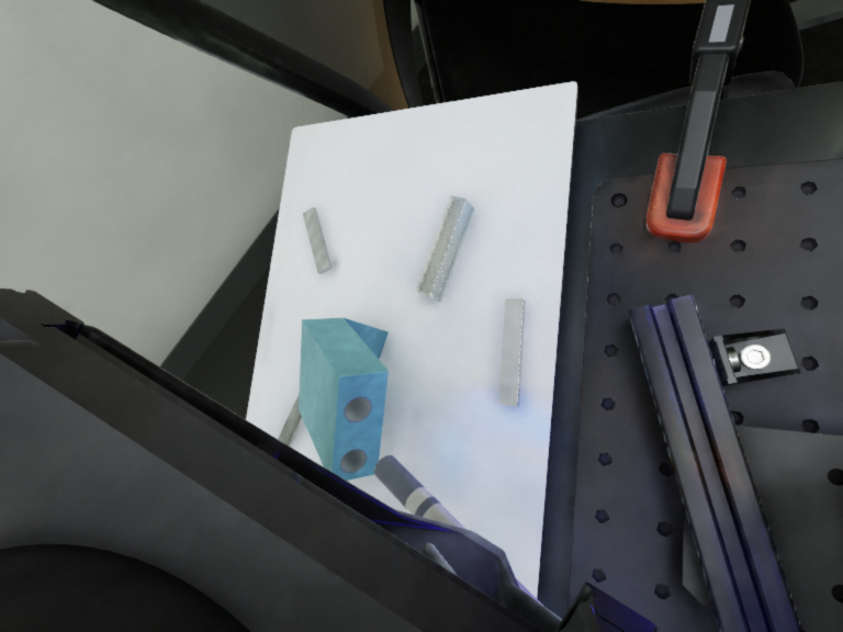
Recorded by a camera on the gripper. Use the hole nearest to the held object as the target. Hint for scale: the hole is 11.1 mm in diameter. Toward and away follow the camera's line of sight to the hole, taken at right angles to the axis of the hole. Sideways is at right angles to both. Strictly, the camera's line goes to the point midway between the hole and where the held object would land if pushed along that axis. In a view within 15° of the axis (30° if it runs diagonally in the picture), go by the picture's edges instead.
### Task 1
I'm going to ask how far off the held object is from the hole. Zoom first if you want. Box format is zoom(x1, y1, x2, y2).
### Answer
zoom(310, 390, 490, 570)
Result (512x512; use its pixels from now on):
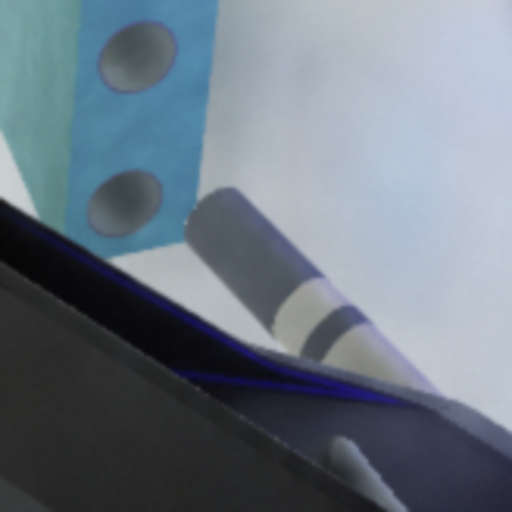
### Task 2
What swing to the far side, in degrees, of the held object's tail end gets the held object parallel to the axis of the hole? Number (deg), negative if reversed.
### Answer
-13
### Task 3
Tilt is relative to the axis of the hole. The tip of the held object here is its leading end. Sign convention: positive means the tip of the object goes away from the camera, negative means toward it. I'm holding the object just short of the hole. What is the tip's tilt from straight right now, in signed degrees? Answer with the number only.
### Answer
-13
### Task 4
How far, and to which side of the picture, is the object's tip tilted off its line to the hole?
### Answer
10° to the left
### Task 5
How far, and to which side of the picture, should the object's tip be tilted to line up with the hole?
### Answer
10° to the right
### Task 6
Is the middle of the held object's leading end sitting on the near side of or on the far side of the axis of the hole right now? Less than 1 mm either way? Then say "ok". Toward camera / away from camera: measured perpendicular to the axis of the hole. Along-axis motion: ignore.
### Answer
far side
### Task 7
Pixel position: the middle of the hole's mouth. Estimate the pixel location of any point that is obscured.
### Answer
[138, 57]
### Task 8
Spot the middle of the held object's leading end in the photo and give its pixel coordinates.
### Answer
[210, 214]
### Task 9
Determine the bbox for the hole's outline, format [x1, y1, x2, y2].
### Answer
[100, 23, 174, 90]
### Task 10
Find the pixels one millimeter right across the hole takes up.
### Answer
7.1
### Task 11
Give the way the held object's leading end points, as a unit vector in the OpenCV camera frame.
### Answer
[-0.64, -0.41, 0.65]
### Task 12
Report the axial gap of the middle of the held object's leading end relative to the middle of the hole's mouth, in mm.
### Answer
32.7 mm
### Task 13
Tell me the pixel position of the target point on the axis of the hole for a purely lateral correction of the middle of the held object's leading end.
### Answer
[223, 191]
